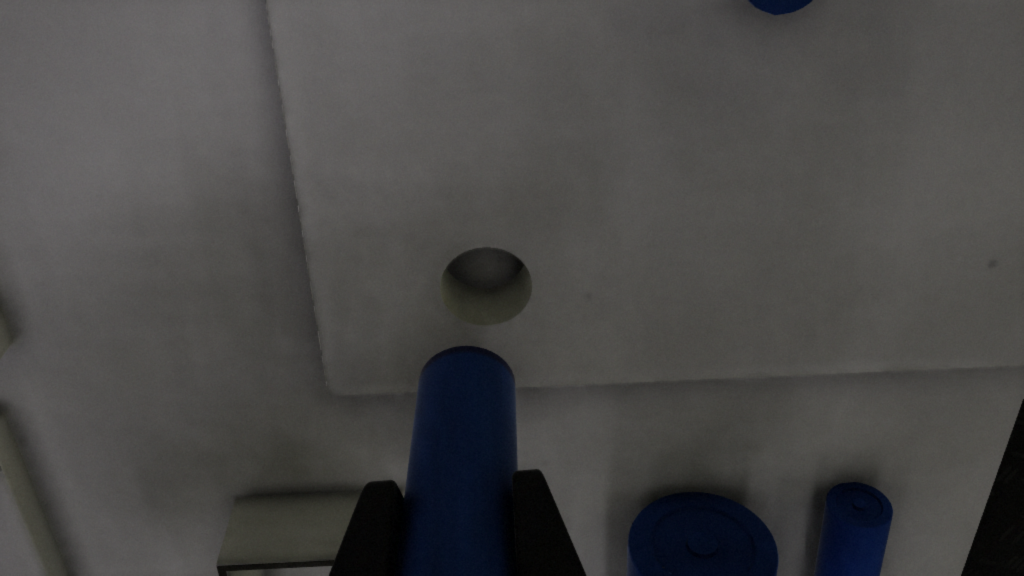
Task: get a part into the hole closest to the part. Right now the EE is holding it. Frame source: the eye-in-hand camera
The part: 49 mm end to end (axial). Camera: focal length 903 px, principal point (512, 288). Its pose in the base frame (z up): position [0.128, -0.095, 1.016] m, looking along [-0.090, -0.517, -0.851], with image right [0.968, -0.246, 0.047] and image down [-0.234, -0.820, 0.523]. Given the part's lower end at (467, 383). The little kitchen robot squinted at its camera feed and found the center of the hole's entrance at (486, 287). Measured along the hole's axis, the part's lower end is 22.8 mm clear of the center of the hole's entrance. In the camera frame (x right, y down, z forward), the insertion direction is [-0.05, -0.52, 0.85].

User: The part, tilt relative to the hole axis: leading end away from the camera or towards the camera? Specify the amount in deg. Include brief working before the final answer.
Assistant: Leading end at (467, 383)
30 mm back along its center line: (460, 516)
If it were straight, that would be at (468, 517)
The difference has a component of 1.0 px towards the camera
At about 5.24 px/mm, that's 1.0 / 5.24 = 0.2 mm
Its rear end leans asin(0.2 / 30) = 0° that way
=> 0°
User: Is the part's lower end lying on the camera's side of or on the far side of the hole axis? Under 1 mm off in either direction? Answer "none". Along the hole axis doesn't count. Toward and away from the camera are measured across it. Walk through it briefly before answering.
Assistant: Leading end at (467, 383), hole at (486, 287)
Gap along the axis ≈ 22.8 mm
Pushed straight in, it lands at (466, 308)
Its miss has a component of 20.4 px away from the camera
Scale that way ≈ 4.55 px/mm
Offset = 20.4 / 4.55 = 4.5 mm
=> far side
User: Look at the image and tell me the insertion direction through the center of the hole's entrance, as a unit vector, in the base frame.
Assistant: [0.00, 0.00, -1.00]
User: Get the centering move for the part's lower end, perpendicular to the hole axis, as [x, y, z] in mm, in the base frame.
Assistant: [4.7, 3.4, 0.0]
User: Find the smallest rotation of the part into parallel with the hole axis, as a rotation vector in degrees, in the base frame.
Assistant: [1, 2, 0]
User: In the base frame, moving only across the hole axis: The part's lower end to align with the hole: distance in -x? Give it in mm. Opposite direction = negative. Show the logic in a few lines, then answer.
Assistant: Move right ≈ 3.8 mm, along [0.97, -0.25, 0.00]
Move away from the camera ≈ -4.5 mm, along [-0.25, -0.97, 0.00]
x: 3.8 × 0.97 + -4.5 × -0.25 = 4.8 mm
=> -4.8
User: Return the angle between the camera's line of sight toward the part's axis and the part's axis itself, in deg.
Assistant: 37
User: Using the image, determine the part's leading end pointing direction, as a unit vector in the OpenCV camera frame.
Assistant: [-0.01, -0.52, 0.86]
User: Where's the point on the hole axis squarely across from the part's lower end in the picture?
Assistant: (489, 361)
